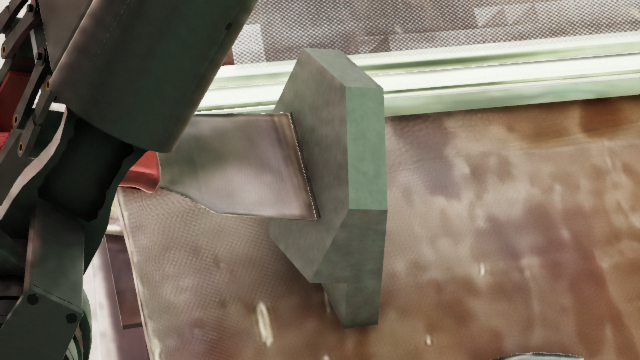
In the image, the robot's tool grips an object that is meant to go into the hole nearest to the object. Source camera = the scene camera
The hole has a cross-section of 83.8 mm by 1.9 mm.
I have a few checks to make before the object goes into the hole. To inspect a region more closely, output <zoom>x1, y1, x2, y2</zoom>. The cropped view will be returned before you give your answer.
<zoom>90, 20, 400, 330</zoom>
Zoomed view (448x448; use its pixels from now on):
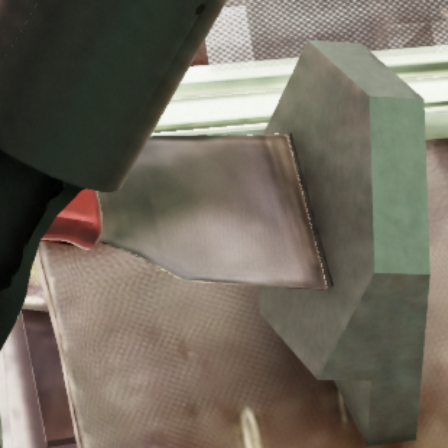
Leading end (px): [307, 211]
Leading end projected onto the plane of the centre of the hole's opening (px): [308, 211]
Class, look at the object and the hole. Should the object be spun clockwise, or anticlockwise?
anticlockwise
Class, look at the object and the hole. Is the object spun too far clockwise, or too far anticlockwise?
clockwise
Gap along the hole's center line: 0.6 mm
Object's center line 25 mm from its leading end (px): [252, 209]
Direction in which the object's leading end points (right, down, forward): [0.92, 0.02, 0.38]
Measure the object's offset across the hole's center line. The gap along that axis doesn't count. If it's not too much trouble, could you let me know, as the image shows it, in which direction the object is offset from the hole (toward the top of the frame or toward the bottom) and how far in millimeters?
Toward the bottom of the frame, 1.2 mm
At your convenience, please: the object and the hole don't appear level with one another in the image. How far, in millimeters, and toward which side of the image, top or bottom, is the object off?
Toward the bottom, 1.2 mm
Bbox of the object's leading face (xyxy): [287, 135, 328, 289]
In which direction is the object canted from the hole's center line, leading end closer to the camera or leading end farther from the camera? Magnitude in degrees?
0.4° closer
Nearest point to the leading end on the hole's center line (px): [310, 208]
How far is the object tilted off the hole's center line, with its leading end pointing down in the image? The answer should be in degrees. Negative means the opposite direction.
-0.7
